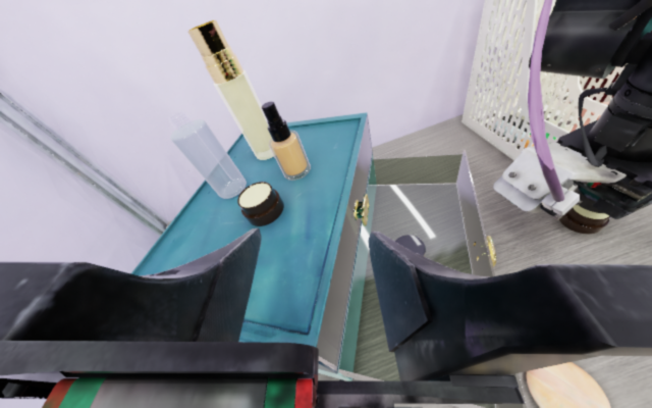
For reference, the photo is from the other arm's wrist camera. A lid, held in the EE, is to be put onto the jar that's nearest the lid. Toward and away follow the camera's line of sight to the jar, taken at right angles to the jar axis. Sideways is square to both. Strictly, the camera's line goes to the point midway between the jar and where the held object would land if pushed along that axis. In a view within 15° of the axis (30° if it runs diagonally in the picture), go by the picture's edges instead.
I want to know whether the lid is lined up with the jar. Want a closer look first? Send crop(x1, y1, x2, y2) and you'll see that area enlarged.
crop(520, 150, 630, 260)
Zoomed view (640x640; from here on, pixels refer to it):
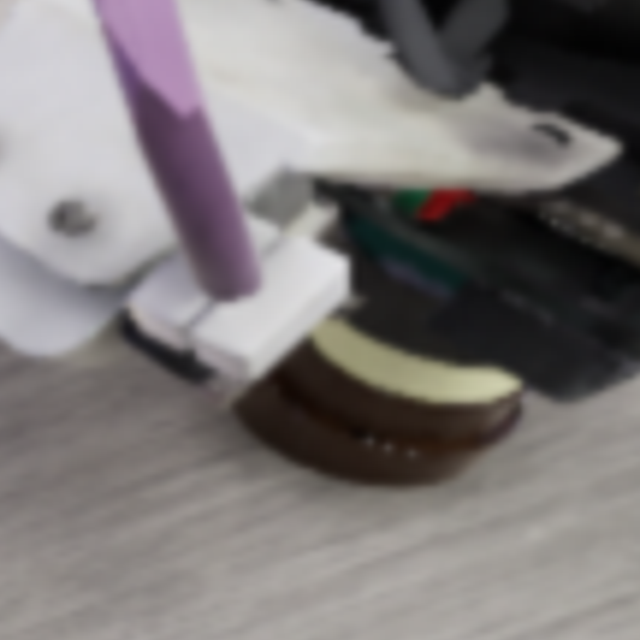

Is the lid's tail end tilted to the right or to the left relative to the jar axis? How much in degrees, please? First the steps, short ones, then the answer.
Bottom at (432, 291)
10 mm back along its center line: (464, 259)
If it were straight, that would be at (460, 260)
The difference has a component of 3.1 px to the right
At about 6.7 px/mm, that's 3.1 / 6.7 = 0.5 mm
Its tail end leans asin(0.5 / 10) = 3° that way, so its bottom points to the left
Answer: right, 3°

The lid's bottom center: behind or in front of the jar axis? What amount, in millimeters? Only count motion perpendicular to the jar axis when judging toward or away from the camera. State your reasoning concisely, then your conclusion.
Bottom at (432, 291), jar at (416, 338)
Gap along the axis ≈ 22.1 mm
Pushed straight on, it lands at (376, 355)
Its miss has a component of 32.7 px toward the viewer
Scale that way ≈ 3.34 px/mm
Offset = 32.7 / 3.34 = 9.8 mm
Answer: in front, 9.8 mm
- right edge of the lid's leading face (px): (573, 348)
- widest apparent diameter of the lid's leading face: 293 px
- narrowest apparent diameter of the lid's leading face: 131 px
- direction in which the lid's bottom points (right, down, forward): [0.17, 0.67, 0.73]
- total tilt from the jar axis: 5°
